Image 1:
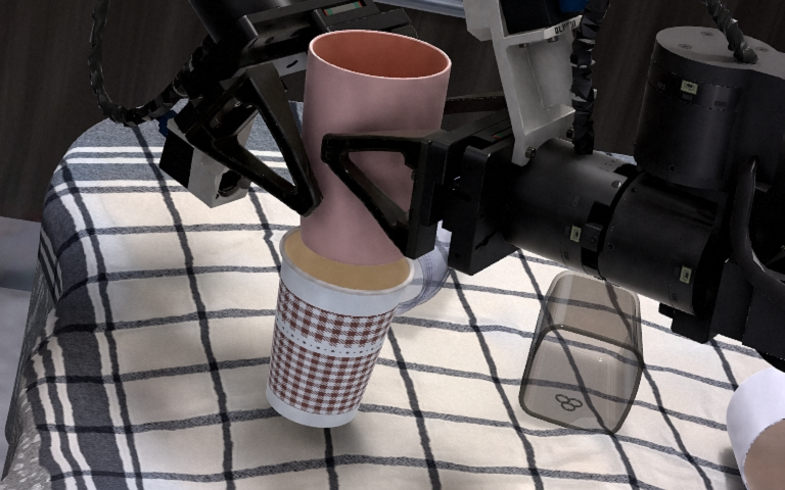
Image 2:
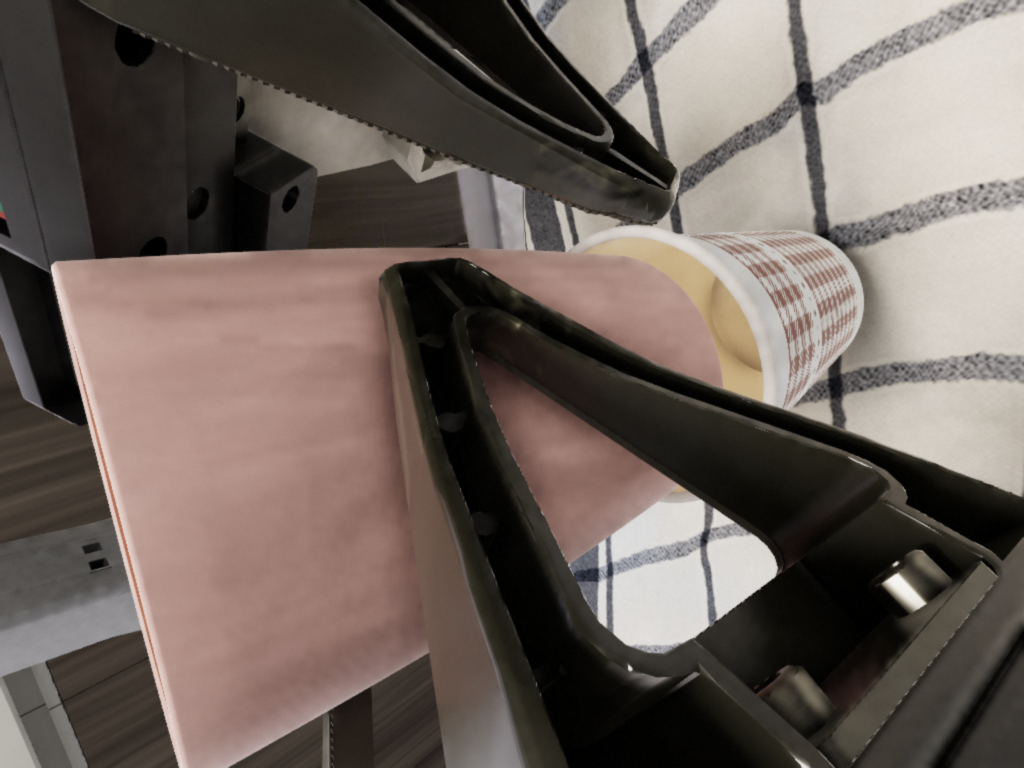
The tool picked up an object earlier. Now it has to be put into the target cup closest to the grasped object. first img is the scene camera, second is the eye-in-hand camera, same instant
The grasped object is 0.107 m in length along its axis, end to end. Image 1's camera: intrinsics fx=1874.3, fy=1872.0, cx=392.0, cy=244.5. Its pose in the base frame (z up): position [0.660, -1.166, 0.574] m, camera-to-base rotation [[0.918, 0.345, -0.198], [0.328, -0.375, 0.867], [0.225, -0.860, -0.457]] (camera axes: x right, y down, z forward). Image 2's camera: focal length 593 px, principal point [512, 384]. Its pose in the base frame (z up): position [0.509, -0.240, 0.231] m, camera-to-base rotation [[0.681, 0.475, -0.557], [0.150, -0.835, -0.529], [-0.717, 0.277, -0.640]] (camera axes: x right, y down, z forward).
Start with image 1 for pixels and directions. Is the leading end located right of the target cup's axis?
yes
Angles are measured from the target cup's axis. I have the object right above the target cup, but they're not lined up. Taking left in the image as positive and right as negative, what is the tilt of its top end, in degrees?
6°
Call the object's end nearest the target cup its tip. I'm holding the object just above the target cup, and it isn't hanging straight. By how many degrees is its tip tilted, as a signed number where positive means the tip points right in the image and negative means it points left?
6°
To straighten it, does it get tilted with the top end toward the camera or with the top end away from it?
Top toward
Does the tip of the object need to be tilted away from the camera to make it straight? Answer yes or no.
yes
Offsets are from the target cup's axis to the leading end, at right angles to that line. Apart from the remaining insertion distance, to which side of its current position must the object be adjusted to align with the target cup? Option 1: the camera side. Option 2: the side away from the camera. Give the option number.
1
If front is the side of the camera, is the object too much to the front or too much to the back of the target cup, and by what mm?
Too much to the back, 2 mm.
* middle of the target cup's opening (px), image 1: [347, 255]
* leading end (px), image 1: [355, 243]
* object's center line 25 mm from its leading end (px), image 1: [360, 200]
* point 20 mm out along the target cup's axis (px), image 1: [355, 223]
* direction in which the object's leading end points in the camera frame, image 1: [-0.13, 0.90, 0.41]
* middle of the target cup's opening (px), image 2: [632, 372]
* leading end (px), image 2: [622, 376]
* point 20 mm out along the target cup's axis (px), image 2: [582, 394]
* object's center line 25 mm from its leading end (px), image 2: [546, 397]
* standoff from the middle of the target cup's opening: 8 mm
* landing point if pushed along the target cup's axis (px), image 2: [639, 368]
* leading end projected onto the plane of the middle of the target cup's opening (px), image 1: [352, 255]
